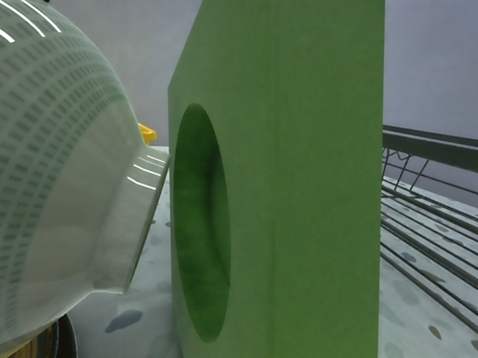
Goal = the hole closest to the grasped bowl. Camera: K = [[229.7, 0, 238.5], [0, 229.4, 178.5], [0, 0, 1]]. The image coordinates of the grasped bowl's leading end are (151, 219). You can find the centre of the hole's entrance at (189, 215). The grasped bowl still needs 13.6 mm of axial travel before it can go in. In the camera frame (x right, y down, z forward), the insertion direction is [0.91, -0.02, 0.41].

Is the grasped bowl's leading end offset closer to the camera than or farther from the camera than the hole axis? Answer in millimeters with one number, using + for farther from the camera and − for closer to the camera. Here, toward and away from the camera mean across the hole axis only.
0

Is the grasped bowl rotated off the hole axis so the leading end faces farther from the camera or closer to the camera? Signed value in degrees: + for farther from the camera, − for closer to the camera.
-5

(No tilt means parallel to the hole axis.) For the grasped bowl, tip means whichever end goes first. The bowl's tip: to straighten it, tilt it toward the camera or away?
Away, by 5°.

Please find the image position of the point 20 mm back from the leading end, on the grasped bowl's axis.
(89, 204)

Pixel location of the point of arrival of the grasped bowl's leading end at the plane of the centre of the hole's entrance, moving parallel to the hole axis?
(190, 215)
